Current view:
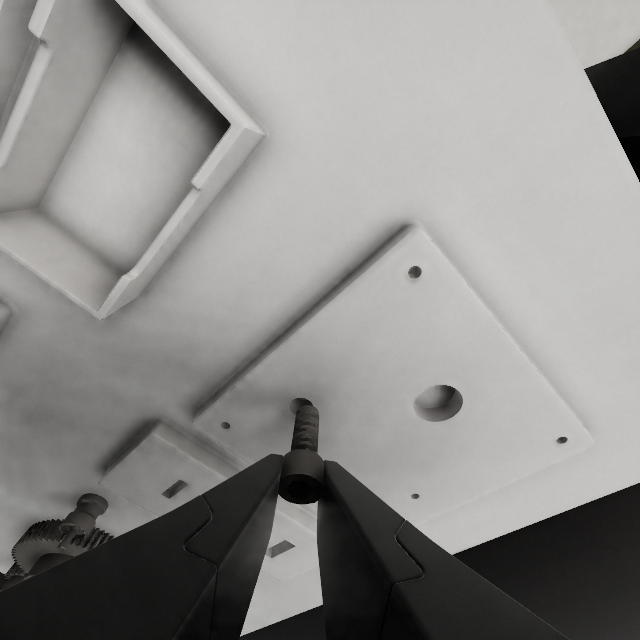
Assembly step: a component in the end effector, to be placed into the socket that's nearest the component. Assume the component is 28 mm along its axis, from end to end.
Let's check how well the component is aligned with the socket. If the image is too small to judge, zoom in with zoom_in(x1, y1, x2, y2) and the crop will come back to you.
zoom_in(250, 370, 380, 500)
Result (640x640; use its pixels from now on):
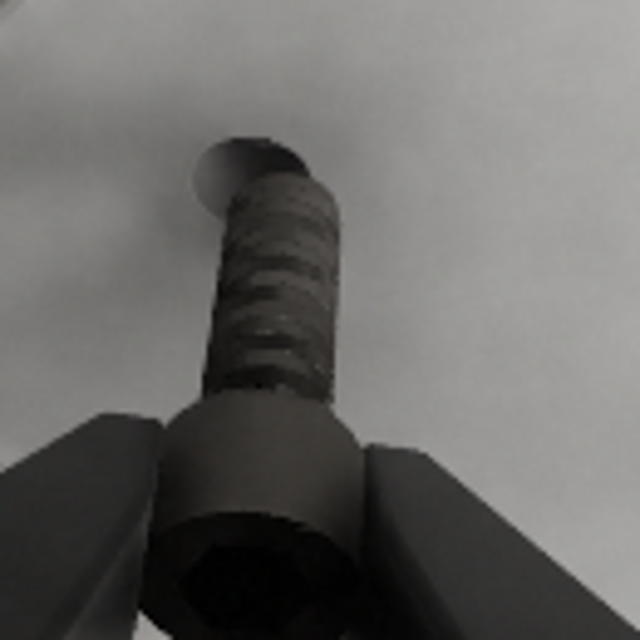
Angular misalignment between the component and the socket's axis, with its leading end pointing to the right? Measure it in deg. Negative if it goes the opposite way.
-1
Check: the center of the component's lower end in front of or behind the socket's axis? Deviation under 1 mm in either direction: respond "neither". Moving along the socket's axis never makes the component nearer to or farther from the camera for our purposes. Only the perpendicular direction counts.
in front
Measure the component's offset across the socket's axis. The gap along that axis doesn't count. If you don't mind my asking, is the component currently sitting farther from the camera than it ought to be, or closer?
closer
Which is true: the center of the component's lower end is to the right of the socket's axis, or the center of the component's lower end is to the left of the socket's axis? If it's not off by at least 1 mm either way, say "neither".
right
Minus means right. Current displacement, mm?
-3 mm
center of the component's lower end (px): [284, 216]
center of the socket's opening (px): [251, 184]
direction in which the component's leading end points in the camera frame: [0.03, -0.44, 0.90]
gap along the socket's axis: 6 mm
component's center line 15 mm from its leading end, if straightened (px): [263, 394]
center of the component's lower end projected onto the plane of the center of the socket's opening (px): [290, 162]
